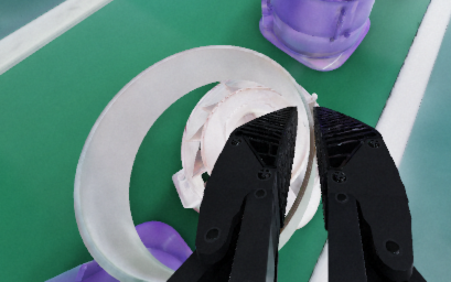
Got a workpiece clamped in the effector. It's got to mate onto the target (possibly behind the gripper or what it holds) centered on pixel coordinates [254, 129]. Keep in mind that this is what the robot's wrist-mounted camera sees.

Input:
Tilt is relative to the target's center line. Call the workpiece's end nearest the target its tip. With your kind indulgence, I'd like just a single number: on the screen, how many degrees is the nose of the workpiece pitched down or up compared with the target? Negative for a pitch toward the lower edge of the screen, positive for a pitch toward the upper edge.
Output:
-4°

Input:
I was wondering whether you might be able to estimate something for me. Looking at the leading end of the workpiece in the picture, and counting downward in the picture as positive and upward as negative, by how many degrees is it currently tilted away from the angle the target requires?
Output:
+4°

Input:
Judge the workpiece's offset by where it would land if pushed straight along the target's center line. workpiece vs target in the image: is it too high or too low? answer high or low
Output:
low

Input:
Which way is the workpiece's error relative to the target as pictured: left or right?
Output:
Left

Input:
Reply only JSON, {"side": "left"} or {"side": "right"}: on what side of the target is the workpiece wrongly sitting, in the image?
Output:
{"side": "left"}

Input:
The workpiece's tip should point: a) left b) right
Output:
a

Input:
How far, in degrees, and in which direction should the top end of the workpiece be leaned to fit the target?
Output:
4° to the right
